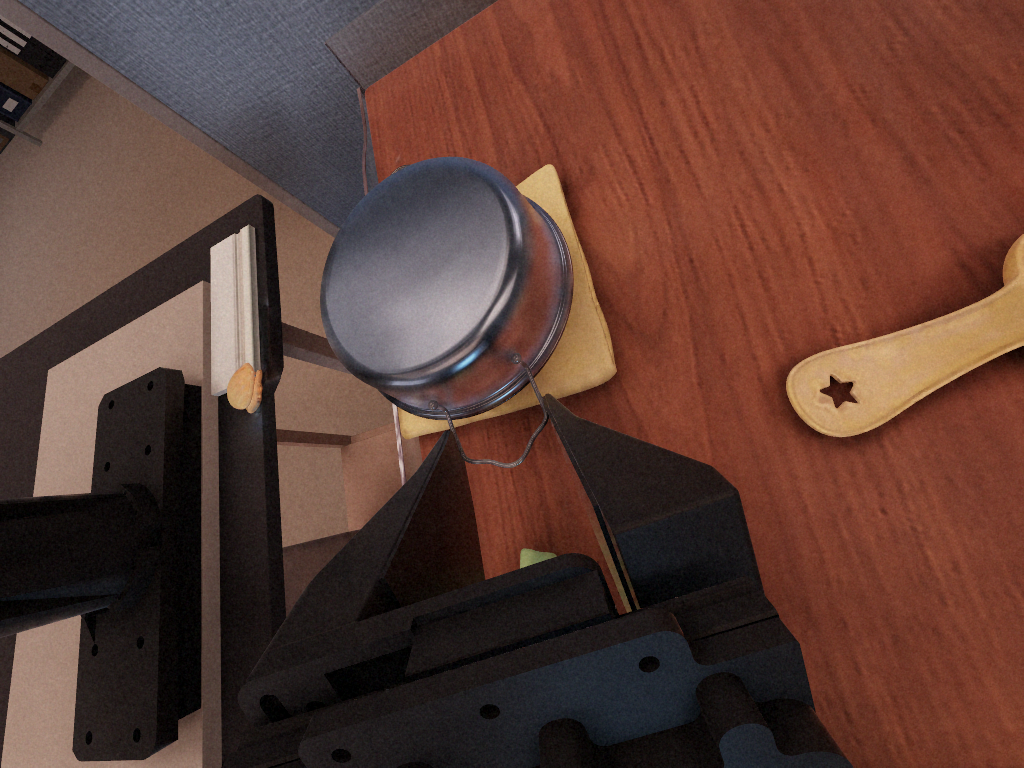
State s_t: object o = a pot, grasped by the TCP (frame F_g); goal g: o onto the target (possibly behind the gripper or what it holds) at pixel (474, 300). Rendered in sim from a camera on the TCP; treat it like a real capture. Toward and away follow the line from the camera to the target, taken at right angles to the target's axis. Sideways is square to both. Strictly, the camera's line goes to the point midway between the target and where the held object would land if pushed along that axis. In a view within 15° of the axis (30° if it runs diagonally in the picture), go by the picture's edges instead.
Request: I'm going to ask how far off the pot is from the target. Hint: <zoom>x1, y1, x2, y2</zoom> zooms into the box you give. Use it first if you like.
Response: <zoom>210, 0, 820, 610</zoom>
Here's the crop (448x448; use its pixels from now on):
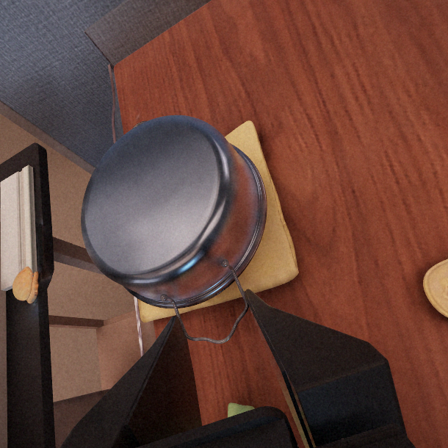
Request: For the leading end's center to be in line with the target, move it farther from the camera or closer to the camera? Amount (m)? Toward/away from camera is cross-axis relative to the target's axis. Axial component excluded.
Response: Farther, 0.0063 m
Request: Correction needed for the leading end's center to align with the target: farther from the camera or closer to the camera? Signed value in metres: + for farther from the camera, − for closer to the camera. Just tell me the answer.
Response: 0.0063
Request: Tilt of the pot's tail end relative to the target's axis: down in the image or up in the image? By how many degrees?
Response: Up, 1°
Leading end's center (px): (180, 220)
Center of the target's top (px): (194, 220)
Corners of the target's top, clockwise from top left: (120, 184), (251, 119), (297, 271), (138, 320)
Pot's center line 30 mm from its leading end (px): (148, 195)
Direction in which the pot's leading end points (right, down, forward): [0.37, 0.20, 0.91]
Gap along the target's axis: 0.0197 m
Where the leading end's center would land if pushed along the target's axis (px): (196, 232)
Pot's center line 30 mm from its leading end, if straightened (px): (147, 195)
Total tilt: 1°
